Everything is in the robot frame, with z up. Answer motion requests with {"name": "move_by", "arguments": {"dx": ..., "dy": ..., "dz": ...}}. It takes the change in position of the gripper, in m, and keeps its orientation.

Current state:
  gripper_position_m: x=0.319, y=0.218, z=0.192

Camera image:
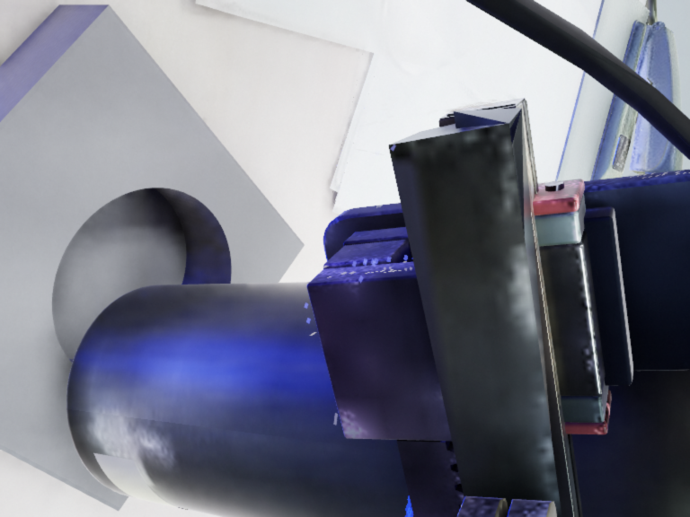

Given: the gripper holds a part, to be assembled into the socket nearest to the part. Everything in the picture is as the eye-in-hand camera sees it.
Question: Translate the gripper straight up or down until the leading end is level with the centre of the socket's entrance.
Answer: {"name": "move_by", "arguments": {"dx": 0.000, "dy": 0.000, "dz": -0.019}}
